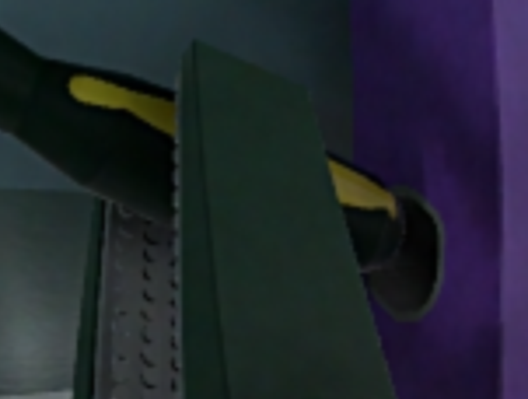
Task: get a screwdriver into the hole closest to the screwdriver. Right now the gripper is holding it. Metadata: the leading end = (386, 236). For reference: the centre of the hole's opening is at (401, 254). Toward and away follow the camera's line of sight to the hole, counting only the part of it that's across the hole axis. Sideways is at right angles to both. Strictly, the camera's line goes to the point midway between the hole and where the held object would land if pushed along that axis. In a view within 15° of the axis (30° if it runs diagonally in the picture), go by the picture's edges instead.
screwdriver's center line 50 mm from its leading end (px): (169, 157)
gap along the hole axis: 7.6 mm
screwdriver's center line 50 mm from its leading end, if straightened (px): (145, 244)
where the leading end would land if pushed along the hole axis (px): (417, 233)

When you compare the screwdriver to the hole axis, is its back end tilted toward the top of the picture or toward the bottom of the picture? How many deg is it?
up, 18 deg

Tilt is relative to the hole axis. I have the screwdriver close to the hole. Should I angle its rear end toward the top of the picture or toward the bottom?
Bottom

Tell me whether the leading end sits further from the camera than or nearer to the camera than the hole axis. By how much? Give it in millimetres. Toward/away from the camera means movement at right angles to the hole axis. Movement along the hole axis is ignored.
nearer, 6.6 mm

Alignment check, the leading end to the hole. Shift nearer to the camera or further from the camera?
further

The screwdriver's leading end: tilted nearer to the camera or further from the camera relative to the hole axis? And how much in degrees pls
further, 8 deg

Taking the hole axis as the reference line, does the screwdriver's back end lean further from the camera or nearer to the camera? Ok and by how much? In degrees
nearer, 8 deg
